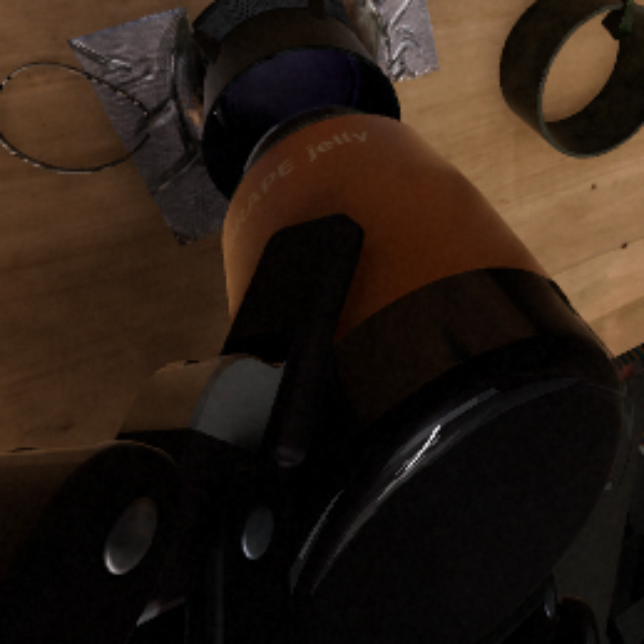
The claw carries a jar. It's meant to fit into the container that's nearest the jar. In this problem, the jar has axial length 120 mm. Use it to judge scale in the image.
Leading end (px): x=323, y=174
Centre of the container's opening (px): x=309, y=136
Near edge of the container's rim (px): x=282, y=54
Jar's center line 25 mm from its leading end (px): x=339, y=213
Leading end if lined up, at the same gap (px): x=320, y=167
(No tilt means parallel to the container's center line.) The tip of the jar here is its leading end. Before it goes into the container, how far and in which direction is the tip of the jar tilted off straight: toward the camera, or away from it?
2° away from the camera
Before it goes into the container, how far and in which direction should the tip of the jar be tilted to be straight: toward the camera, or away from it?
2° toward the camera
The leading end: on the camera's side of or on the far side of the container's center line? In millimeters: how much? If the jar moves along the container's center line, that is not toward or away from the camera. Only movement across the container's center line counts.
3 mm to the far side
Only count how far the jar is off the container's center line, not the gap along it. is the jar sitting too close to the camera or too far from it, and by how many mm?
too far from the camera, 3 mm
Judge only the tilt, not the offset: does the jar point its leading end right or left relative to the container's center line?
Left
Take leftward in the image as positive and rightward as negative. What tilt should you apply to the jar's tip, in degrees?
-3°
